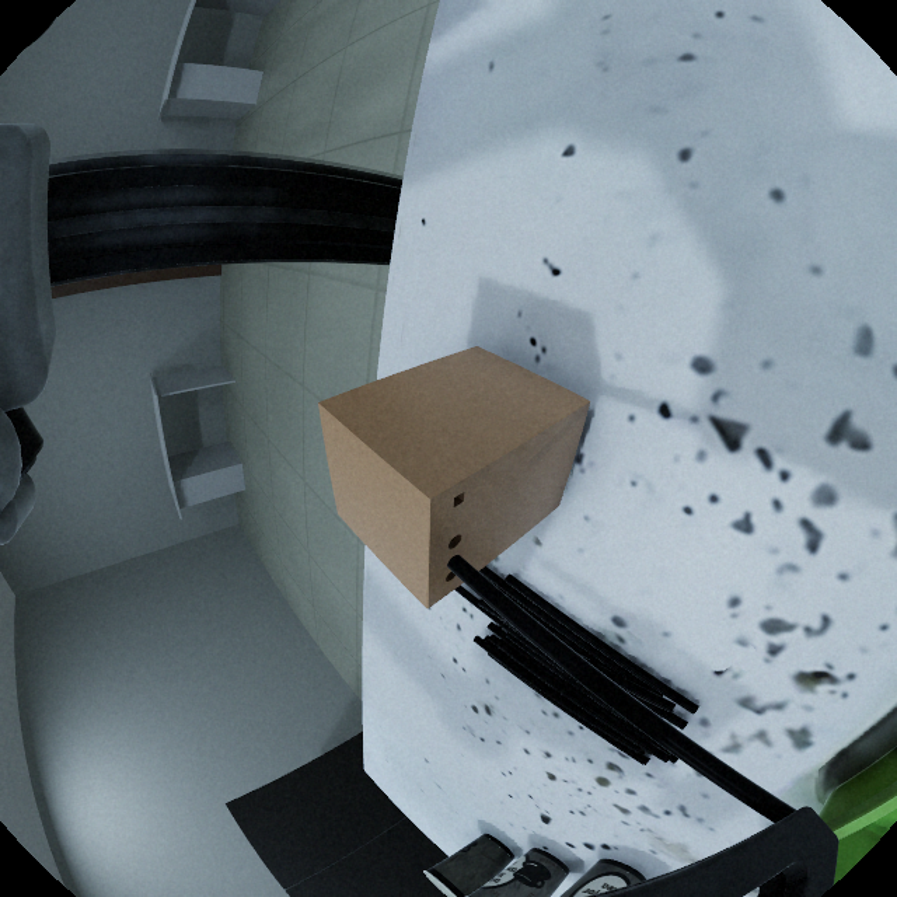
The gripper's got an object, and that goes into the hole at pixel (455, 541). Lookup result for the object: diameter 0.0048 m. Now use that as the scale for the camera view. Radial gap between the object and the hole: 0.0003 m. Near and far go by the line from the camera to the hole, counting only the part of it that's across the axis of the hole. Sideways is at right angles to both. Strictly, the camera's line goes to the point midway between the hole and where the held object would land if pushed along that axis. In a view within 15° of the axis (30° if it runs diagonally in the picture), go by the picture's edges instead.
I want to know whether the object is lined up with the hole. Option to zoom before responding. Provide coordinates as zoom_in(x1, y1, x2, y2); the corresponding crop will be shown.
zoom_in(380, 450, 580, 650)
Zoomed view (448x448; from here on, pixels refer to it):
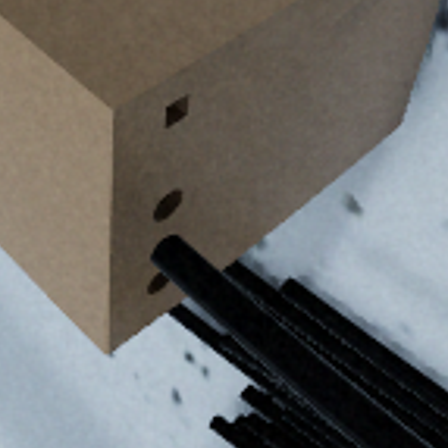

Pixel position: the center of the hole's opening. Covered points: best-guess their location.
(168, 205)

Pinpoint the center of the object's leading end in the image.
(165, 249)

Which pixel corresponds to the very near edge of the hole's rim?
(161, 199)

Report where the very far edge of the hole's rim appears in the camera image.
(174, 211)

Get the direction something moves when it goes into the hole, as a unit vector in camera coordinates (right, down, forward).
[-0.68, -0.48, 0.56]

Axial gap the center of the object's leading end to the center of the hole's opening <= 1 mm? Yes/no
No

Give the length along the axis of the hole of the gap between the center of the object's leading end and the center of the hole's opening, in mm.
6.3 mm

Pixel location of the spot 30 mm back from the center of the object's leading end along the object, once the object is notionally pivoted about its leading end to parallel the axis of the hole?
(349, 406)

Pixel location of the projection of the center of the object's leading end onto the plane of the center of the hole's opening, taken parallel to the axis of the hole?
(132, 219)

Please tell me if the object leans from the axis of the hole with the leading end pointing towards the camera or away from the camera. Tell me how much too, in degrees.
Away, 9°

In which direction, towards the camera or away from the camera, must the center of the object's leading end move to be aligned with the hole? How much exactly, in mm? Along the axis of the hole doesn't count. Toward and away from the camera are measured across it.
Away, 5.2 mm

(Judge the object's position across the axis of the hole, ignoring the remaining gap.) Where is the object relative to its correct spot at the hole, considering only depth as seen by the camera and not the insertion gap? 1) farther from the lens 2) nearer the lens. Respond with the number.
2

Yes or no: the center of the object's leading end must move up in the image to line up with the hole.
Yes

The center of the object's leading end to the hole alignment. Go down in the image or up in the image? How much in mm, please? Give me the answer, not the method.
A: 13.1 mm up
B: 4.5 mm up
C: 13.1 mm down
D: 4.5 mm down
B

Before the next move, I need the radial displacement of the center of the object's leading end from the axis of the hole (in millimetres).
6.9 mm
